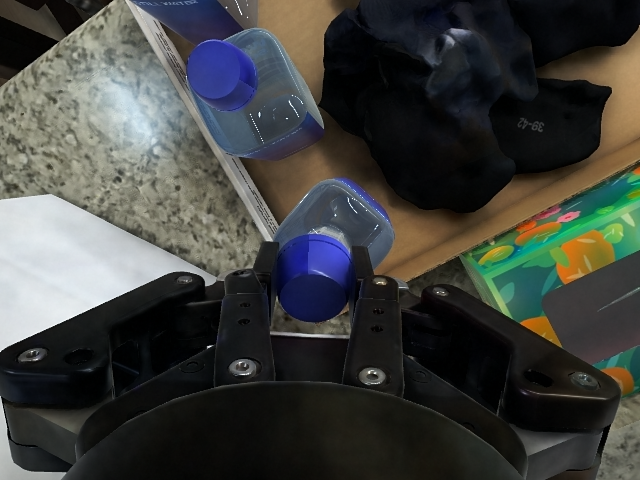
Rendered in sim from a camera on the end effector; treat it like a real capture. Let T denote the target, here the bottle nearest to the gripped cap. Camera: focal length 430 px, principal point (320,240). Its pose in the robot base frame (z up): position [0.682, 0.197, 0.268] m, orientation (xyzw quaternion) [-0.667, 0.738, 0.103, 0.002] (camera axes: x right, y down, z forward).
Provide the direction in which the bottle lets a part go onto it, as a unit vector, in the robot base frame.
[0.00, 0.00, -1.00]
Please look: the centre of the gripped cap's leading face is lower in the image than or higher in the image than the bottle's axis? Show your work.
Leading end at (314,263), bottle at (321,257)
Gap along the axis ≈ 26.1 mm
Pushed straight on, it lands at (322,252)
Its miss has a component of 5.7 px toward the top of the picture
Scale that way ≈ 2.06 px/mm
Offset = 5.7 / 2.06 = 2.8 mm
So: Higher
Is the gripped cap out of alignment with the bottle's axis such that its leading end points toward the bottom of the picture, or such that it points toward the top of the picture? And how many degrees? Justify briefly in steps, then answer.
Leading end at (314,263)
20 mm back along its center line: (312,296)
If it were straight, that would be at (306,274)
The difference has a component of 23.7 px toward the bottom of the picture
At about 2.58 px/mm, that's 23.7 / 2.58 = 9.2 mm
Its back end leans asin(9.2 / 20) = 27° that way, so its leading end points toward the top of the picture
So: Up, 27 deg
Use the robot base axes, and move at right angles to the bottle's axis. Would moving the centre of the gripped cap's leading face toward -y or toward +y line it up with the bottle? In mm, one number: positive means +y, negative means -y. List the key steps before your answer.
Move to the right ≈ -0.7 mm, along [-0.11, -0.99, 0.00]
Move toward the bottom of the picture ≈ 2.7 mm, along [-0.99, 0.11, 0.00]
y: -0.7 × -0.99 + 2.7 × 0.11 = 1.0 mm
So: 1.0
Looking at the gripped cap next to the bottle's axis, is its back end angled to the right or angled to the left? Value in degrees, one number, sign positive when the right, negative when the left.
6
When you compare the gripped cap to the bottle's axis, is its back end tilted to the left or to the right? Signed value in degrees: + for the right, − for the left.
6
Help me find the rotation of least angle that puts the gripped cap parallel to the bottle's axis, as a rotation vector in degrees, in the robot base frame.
[-3, 28, 0]
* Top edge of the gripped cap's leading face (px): (313,232)
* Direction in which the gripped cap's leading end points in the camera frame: [0.02, -0.59, 0.81]
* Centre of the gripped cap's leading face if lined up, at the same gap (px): (312,269)
